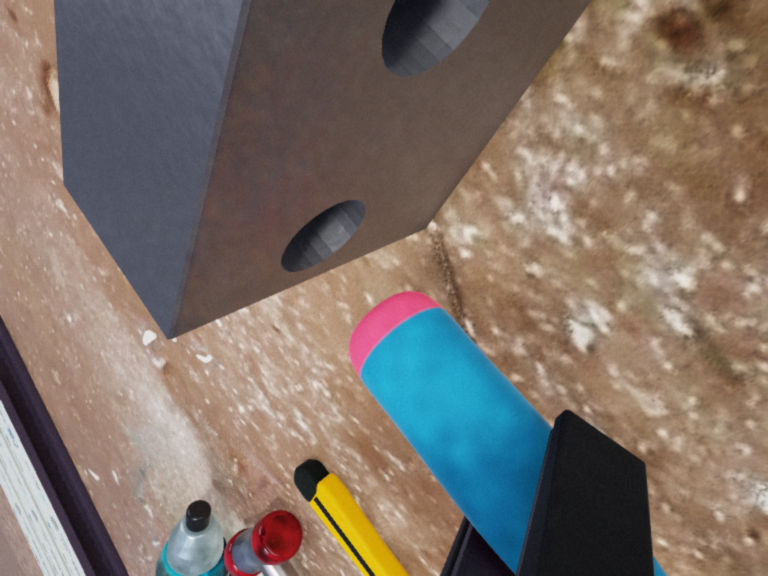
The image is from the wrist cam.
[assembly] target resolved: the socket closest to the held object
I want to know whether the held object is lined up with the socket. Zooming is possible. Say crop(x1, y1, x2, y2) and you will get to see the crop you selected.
crop(130, 110, 530, 510)
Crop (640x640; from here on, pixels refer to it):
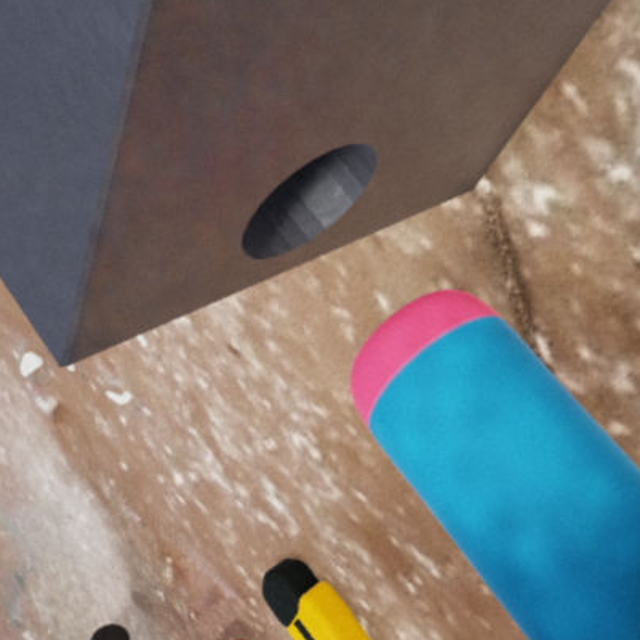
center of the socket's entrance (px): (311, 203)
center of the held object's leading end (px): (406, 338)
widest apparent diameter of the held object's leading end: 146 px
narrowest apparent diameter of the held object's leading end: 61 px
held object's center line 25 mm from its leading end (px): (490, 439)
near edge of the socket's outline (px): (289, 175)
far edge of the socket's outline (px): (329, 226)
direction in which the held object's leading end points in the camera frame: [-0.58, -0.67, 0.46]
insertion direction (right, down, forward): [-0.62, -0.75, 0.24]
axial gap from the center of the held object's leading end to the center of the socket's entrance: 32 mm
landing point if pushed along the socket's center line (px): (303, 211)
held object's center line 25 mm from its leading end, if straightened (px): (492, 444)

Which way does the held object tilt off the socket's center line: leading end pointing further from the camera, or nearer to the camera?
further

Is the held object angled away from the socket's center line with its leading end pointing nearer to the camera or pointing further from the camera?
further
